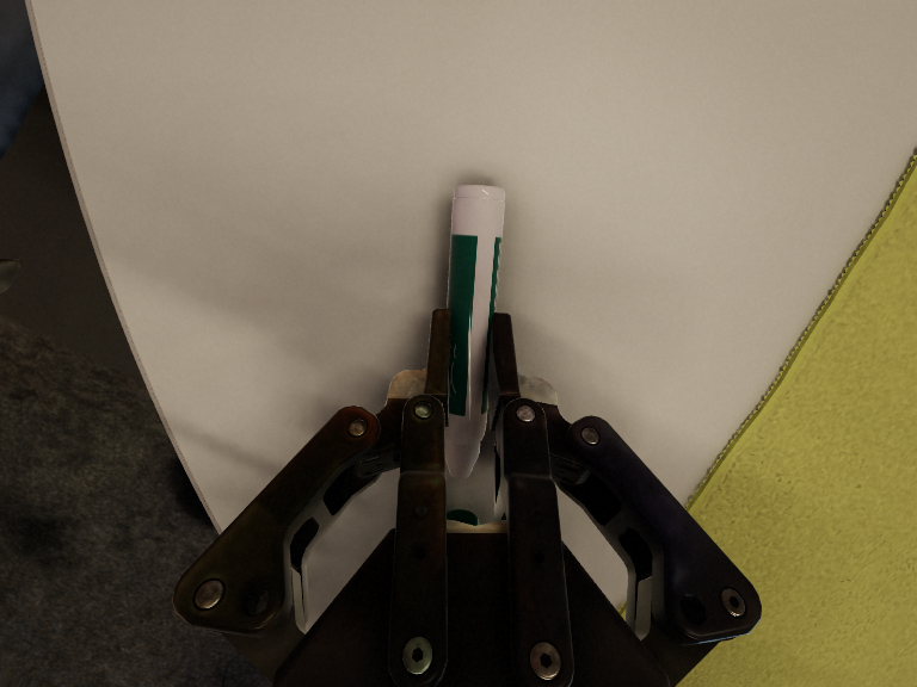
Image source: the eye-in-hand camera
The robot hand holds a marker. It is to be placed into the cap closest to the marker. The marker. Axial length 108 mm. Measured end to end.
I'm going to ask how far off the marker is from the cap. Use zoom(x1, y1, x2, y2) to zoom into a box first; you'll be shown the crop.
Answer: zoom(340, 310, 600, 570)
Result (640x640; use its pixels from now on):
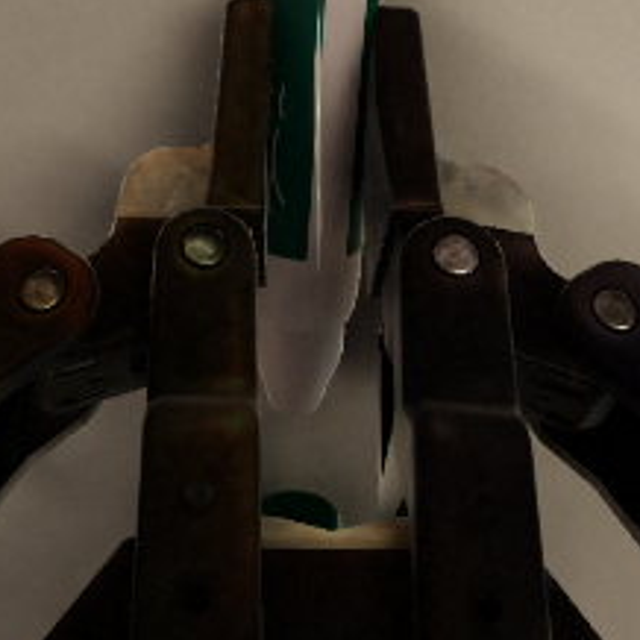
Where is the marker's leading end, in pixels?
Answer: (293, 402)
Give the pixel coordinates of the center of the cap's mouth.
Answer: (292, 518)
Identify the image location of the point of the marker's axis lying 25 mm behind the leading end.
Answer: (303, 259)
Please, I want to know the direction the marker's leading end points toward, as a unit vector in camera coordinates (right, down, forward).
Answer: [-0.06, 0.97, 0.24]
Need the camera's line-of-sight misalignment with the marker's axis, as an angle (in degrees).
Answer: 59
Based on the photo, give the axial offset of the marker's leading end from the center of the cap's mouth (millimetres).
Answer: 22.5
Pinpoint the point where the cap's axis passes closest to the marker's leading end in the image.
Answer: (293, 397)
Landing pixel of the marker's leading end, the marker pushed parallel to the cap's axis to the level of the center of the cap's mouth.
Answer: (293, 524)
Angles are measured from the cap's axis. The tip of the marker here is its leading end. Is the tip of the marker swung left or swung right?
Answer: It's swung left.
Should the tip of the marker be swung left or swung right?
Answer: It should be swung right.
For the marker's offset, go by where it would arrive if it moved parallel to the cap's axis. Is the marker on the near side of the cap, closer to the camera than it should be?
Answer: Yes
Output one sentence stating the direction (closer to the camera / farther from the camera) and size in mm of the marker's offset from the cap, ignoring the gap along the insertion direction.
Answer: The marker is 1.6 mm closer to the camera.
